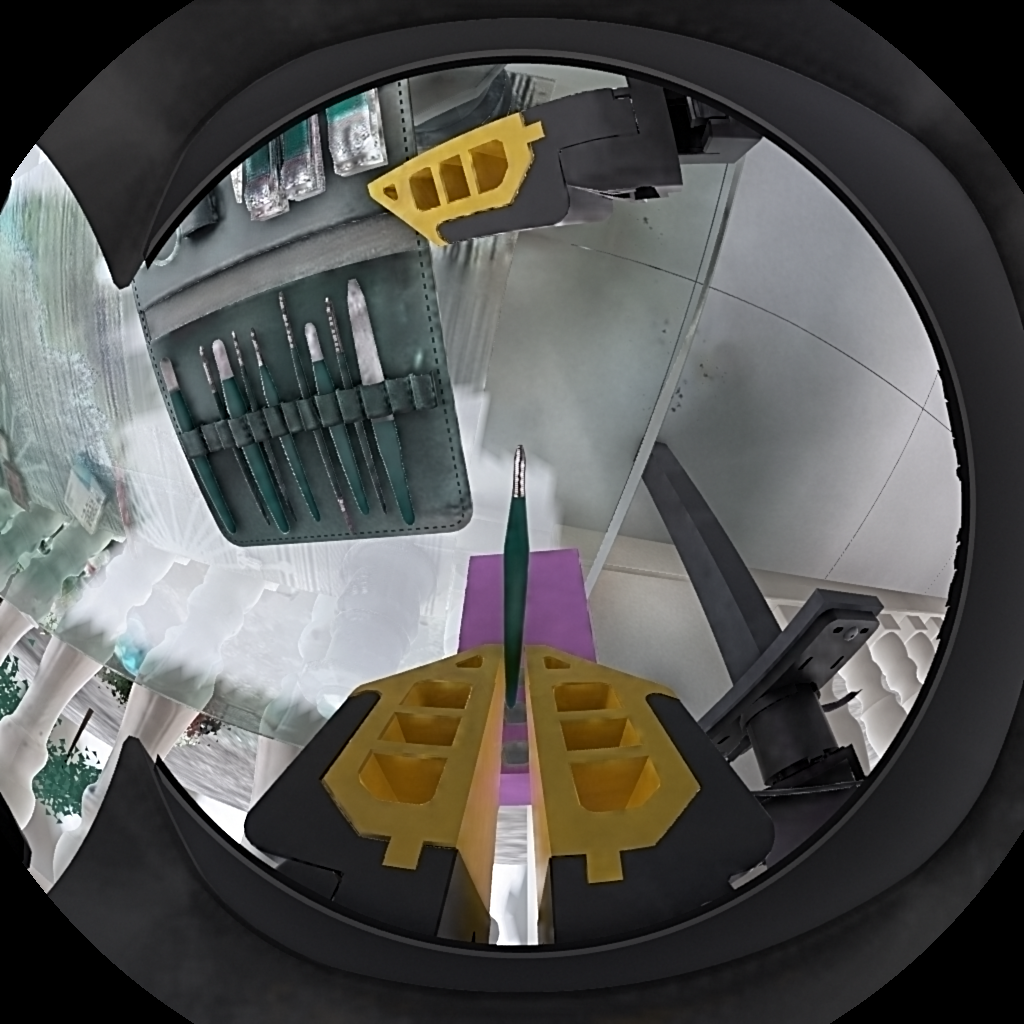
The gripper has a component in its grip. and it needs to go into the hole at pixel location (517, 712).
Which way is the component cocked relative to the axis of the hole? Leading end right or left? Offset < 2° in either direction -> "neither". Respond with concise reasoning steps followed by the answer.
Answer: Leading end at (510, 707)
50 mm back along its center line: (516, 563)
If it were straight, that would be at (482, 575)
The difference has a component of 36.3 px right
At about 5.29 px/mm, that's 36.3 / 5.29 = 6.9 mm
Its tail end leans asin(6.9 / 50) = 8° that way, so its leading end points left
Answer: Left

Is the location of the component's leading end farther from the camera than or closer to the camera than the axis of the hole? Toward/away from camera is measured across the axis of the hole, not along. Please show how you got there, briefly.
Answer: Leading end at (510, 707), hole at (517, 712)
Gap along the axis ≈ 16.0 mm
Pushed straight in, it lands at (516, 731)
Its miss has a component of 17.9 px closer to the camera
Scale that way ≈ 2.78 px/mm
Offset = 17.9 / 2.78 = 6.4 mm
Answer: Closer

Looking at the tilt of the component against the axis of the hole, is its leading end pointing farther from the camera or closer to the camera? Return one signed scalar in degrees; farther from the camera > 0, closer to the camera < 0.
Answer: -3
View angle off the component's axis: 33°
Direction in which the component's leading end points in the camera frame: [-0.03, 0.86, 0.50]
